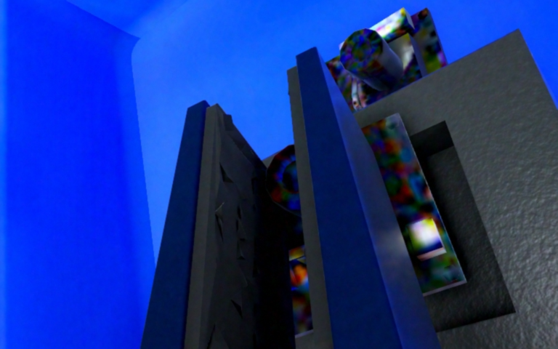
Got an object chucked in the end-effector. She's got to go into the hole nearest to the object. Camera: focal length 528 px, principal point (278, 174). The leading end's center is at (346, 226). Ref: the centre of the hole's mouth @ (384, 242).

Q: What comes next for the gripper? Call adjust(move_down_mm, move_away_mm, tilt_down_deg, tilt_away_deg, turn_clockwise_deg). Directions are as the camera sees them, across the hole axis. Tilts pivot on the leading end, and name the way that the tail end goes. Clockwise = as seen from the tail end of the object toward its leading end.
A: adjust(1.1, -7.0, 9, 8, 3)
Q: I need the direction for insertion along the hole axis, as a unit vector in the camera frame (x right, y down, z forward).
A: [0.58, 0.22, 0.78]
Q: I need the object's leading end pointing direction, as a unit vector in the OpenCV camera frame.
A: [0.42, 0.34, 0.84]
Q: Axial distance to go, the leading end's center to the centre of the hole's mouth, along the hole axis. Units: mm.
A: 5.4 mm
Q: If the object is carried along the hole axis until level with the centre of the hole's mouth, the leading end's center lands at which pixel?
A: (358, 229)
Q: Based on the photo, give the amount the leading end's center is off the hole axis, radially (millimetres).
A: 7.1
